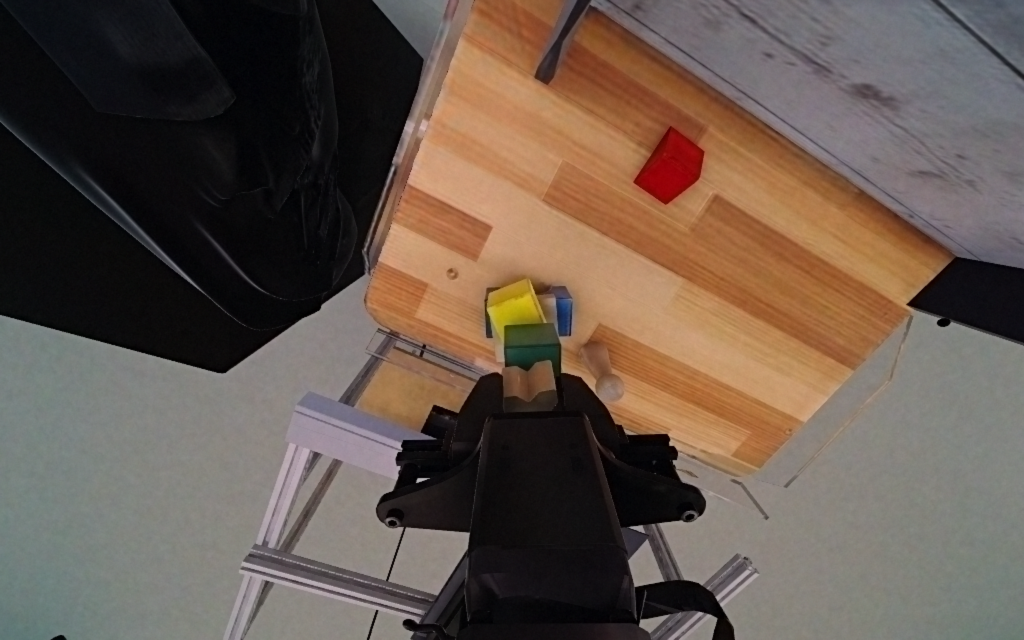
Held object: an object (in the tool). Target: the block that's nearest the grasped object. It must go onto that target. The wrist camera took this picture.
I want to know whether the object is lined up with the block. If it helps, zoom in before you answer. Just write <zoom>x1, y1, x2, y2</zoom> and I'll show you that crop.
<zoom>480, 320, 590, 430</zoom>
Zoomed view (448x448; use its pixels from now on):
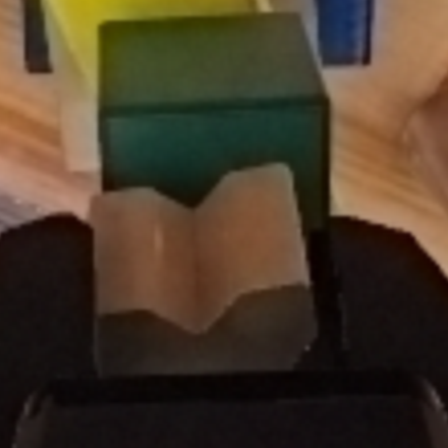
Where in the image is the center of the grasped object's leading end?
[204, 262]
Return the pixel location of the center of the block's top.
[217, 206]
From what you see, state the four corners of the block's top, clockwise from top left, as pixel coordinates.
[95, 111], [334, 99], [332, 296], [108, 308]
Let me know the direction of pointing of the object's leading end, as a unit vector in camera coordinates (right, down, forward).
[0.01, -0.40, 0.92]
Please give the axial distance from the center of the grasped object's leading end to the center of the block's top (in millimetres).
8.1
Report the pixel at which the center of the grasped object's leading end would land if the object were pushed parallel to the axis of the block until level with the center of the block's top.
[200, 228]
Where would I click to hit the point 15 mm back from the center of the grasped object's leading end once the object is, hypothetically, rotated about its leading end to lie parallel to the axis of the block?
[213, 334]
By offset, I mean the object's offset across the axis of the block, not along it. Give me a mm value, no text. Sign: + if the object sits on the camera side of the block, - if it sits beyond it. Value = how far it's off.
-2.8
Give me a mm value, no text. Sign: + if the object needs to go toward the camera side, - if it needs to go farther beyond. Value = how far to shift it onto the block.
2.8
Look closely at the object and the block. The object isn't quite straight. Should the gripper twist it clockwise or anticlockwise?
clockwise
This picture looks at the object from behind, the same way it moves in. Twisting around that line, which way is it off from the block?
Counterclockwise.
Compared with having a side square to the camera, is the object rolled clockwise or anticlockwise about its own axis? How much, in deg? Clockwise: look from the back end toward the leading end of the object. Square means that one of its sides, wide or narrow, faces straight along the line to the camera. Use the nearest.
7° anticlockwise
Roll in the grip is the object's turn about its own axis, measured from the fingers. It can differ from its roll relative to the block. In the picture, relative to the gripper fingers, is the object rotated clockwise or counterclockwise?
It's rotated counterclockwise.
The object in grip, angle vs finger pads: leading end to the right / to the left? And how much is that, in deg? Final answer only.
0°
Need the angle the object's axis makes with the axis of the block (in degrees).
2
